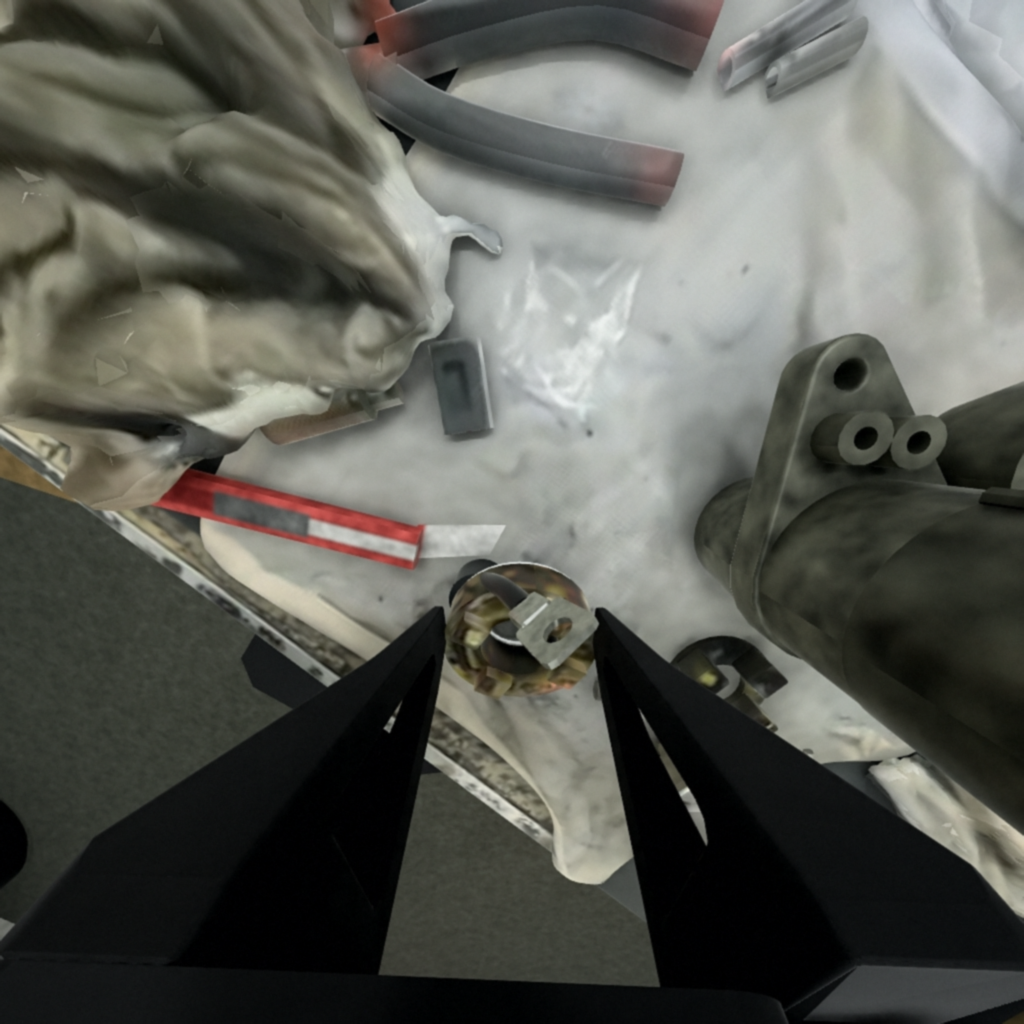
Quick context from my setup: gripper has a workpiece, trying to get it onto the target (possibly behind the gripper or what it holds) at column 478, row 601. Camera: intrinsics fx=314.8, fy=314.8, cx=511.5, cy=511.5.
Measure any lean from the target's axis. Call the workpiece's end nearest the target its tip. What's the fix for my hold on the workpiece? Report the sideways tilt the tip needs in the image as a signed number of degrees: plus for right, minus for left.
2°
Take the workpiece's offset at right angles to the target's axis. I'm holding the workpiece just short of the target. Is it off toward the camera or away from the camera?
It's off toward the camera.
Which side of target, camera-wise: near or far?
Near.
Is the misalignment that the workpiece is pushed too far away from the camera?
No
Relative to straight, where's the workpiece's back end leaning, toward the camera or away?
It's leaning away from the camera.
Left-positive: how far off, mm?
-17.9 mm
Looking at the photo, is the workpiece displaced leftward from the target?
No
